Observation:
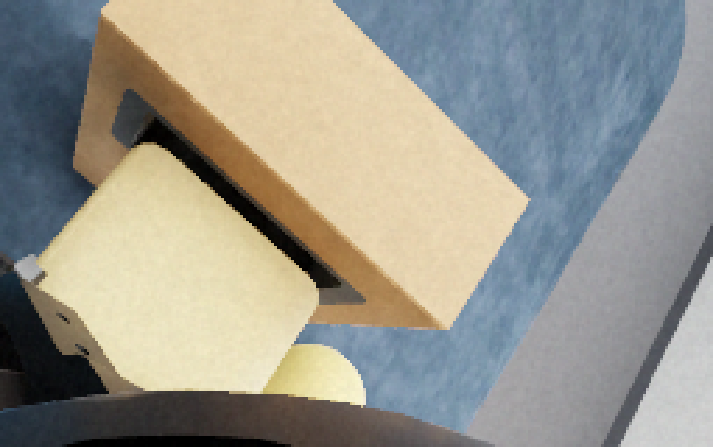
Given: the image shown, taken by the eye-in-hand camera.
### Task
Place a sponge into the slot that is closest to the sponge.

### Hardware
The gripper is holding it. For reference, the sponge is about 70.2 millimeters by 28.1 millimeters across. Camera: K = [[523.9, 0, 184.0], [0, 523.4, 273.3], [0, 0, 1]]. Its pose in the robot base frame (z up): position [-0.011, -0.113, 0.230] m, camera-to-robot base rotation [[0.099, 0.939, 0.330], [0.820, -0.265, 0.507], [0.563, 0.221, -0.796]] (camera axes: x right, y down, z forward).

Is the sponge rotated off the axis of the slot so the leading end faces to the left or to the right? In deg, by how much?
Left, 1.0°
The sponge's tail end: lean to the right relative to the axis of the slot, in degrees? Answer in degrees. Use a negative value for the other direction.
1.0
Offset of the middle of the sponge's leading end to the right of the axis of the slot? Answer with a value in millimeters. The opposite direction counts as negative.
0
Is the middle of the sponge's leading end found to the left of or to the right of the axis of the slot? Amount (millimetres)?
0 mm
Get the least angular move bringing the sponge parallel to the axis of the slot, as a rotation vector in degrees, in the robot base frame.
[2, 1, 0]
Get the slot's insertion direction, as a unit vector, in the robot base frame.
[-0.59, 0.81, 0.00]
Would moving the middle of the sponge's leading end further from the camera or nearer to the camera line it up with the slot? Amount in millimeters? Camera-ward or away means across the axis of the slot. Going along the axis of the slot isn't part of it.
Hard to tell from this view: somewhere between 7 mm nearer and 4 mm further. A closer look or another angle would help.
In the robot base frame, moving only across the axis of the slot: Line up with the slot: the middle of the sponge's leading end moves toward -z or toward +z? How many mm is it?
0 mm
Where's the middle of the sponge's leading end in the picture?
[225, 222]
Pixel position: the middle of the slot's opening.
[230, 212]
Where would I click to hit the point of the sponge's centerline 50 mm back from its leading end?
[125, 354]
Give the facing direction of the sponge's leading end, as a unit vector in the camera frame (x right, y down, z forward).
[0.59, -0.77, 0.24]
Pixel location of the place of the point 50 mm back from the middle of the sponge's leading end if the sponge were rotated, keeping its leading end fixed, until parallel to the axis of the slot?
[122, 352]
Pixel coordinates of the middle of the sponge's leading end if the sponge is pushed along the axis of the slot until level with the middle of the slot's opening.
[231, 213]
